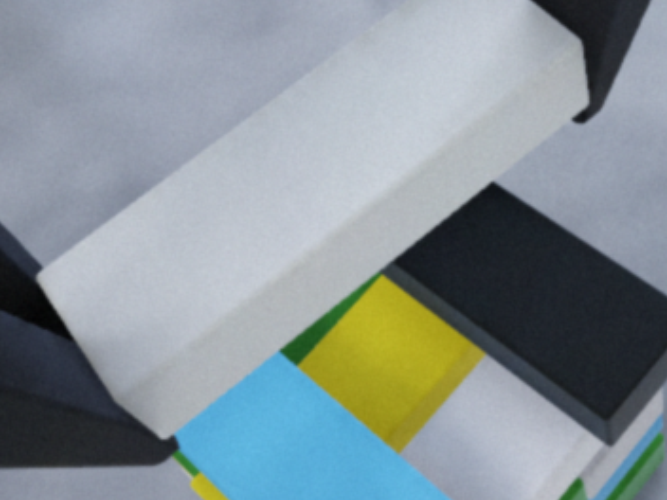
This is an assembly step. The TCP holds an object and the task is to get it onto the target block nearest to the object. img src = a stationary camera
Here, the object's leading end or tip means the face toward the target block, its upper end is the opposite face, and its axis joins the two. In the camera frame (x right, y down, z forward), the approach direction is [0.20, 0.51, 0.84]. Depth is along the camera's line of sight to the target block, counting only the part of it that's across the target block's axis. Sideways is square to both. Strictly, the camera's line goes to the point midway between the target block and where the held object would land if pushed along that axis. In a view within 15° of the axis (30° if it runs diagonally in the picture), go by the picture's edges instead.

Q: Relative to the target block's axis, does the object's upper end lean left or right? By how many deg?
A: 0°
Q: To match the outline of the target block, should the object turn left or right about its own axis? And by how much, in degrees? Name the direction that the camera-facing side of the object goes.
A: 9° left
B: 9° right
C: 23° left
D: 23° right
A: B
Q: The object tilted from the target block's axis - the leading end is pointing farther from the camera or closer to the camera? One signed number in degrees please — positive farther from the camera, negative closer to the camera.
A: 0
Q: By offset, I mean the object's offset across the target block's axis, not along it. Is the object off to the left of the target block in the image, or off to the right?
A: It's off to the right.
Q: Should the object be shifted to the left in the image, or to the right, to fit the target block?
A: It should be shifted to the left.
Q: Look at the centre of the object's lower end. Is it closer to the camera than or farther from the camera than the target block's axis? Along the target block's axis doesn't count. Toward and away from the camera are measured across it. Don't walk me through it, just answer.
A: closer
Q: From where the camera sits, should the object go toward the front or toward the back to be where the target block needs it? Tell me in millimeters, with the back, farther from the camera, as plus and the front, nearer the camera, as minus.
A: +3.6 mm
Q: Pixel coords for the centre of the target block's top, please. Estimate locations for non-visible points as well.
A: [379, 356]
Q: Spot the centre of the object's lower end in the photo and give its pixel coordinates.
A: [339, 213]
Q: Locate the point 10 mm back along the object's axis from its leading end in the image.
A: [310, 157]
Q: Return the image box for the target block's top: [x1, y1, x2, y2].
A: [287, 272, 472, 449]
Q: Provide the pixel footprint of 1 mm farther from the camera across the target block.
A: 7.0
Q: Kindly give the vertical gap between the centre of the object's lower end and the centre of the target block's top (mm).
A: 38.2 mm
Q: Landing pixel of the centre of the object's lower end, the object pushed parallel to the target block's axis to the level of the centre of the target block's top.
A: [419, 363]
